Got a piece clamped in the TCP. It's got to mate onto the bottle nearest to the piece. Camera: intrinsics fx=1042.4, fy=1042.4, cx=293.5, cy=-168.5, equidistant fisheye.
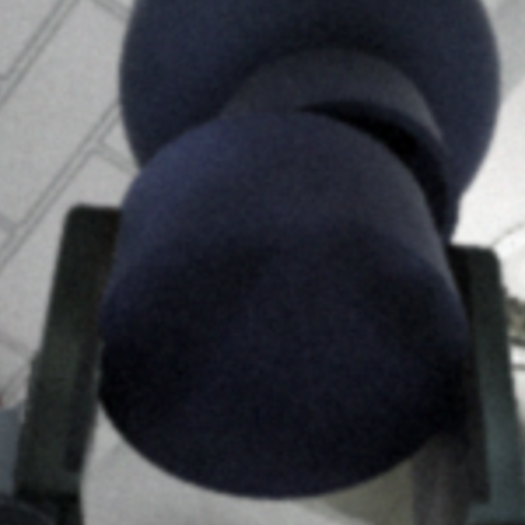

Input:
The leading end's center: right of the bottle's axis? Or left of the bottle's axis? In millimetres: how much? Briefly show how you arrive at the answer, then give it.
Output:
Leading end at (273, 249), bottle at (338, 213)
Gap along the axis ≈ 13.3 mm
Pushed straight on, it lands at (268, 201)
Its miss has a component of 67.4 px left
Scale that way ≈ 6.92 px/mm
Offset = 67.4 / 6.92 = 9.7 mm
Answer: Left, 9.7 mm

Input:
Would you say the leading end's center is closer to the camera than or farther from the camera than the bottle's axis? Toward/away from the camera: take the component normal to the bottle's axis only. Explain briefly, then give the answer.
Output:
Leading end at (273, 249), bottle at (338, 213)
Gap along the axis ≈ 13.3 mm
Pushed straight on, it lands at (268, 201)
Its miss has a component of 22.1 px closer to the camera
Scale that way ≈ 5.88 px/mm
Offset = 22.1 / 5.88 = 3.8 mm
Answer: Closer

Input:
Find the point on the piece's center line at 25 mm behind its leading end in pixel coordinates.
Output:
(280, 365)

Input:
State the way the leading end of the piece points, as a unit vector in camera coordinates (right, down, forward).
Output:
[-0.05, -0.17, 0.98]
